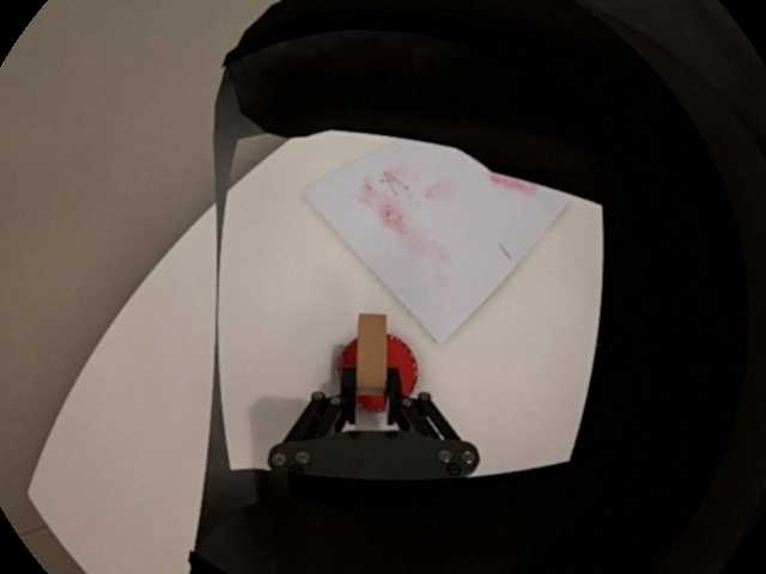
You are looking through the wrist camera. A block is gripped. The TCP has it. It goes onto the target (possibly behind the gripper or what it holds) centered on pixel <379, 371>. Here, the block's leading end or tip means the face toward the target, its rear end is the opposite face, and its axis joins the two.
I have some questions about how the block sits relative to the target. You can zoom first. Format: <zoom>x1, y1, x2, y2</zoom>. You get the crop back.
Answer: <zoom>230, 250, 420, 440</zoom>
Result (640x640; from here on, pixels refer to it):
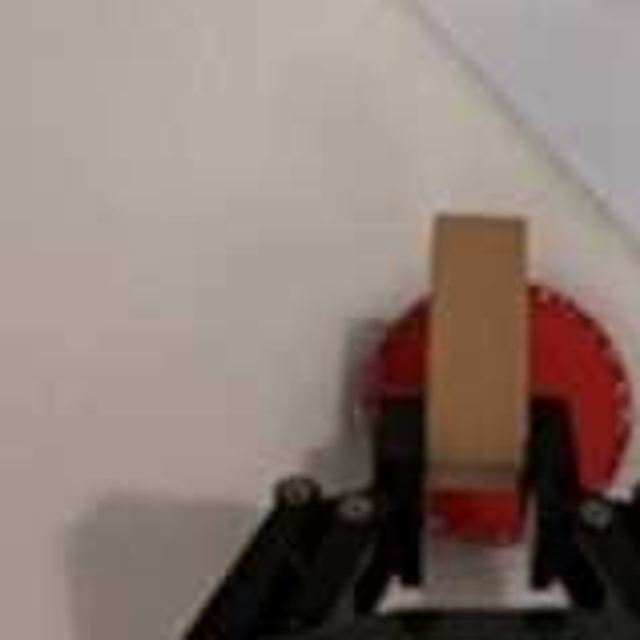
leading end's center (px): (470, 377)
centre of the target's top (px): (502, 409)
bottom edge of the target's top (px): (501, 545)
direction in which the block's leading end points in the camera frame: [-0.09, 0.48, 0.87]
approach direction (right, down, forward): [-0.18, 0.35, 0.92]
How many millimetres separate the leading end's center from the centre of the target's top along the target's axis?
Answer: Hard to tell when looking along the axis: probably 27 to 52 mm. A look from the side would help.
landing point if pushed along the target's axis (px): (449, 396)
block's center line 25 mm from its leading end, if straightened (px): (490, 360)
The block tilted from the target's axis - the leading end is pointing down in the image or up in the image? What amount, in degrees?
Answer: down, 8°
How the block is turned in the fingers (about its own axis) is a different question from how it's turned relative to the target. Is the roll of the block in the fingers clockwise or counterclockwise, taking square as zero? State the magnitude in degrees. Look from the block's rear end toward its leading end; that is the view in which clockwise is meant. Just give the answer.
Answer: clockwise, 1°
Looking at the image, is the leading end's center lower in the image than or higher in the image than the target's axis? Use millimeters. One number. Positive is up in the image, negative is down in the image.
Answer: 3
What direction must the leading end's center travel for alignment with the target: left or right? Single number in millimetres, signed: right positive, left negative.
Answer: 12
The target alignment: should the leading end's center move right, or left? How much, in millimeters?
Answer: right, 12 mm
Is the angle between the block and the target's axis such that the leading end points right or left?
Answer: right
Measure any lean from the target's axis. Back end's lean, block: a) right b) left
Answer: b
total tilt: 10°
